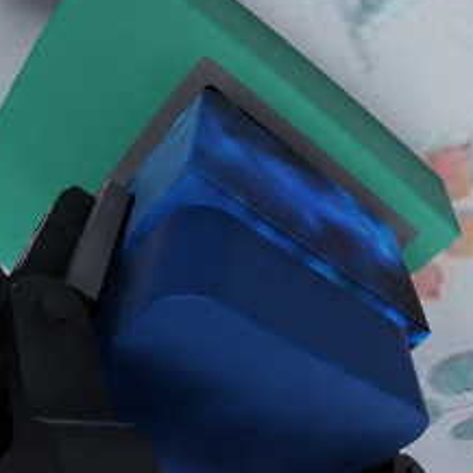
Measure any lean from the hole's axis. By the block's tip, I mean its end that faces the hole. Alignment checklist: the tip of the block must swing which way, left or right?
right

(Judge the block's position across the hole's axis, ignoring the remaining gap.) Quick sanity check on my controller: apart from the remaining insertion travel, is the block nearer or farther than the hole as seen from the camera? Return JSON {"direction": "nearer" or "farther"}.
{"direction": "nearer"}

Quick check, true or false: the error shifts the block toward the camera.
True
